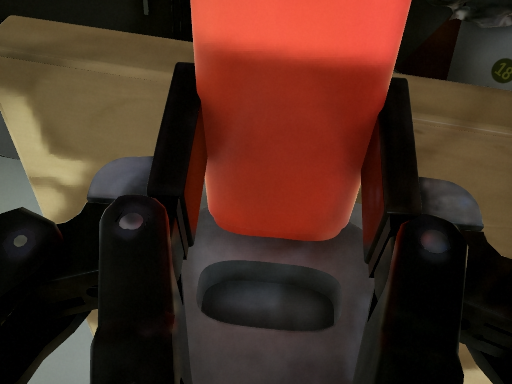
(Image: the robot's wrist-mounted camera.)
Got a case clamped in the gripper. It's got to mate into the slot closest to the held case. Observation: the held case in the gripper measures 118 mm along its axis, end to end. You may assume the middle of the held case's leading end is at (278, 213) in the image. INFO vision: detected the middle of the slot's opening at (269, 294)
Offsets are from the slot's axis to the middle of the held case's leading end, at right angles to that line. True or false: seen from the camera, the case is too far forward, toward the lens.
False

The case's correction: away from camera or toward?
Toward the camera.

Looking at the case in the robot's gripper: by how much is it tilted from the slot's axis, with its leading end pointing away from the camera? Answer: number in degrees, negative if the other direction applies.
-0.6

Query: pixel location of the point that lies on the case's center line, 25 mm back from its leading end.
(282, 167)

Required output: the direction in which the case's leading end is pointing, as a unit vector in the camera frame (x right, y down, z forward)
[-0.01, 0.52, 0.85]

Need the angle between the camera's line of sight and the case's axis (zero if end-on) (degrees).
29.2

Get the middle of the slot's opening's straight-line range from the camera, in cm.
15.9 cm

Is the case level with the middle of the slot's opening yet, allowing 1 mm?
no

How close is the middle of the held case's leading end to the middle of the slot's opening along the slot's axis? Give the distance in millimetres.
8 mm

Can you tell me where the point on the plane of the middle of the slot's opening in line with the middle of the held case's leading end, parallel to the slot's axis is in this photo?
(276, 224)

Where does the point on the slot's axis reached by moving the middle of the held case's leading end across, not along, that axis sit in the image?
(270, 285)

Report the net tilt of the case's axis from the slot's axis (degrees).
0.6
